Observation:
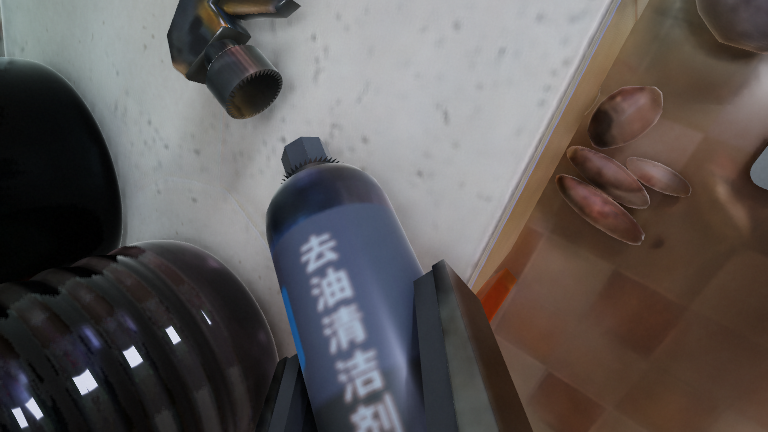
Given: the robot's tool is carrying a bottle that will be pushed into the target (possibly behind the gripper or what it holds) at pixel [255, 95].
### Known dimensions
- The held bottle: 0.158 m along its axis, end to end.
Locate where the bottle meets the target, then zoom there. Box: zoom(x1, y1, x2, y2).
zoom(170, 40, 430, 300)
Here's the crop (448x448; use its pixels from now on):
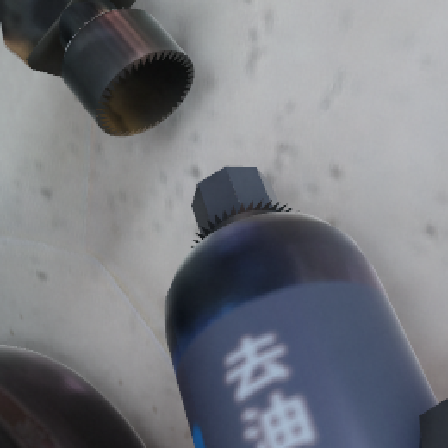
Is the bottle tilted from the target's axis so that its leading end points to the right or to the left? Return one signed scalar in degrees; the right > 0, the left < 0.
15
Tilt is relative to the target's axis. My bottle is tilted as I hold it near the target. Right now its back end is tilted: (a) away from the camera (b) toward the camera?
b
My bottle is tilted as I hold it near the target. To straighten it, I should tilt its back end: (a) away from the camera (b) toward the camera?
a
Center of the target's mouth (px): (147, 95)
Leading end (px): (231, 195)
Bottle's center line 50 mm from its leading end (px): (291, 357)
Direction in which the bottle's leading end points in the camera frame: [-0.36, -0.79, 0.50]
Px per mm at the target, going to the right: 3.8
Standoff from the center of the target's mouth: 0.0362 m
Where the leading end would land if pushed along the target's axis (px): (148, 95)
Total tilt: 25°
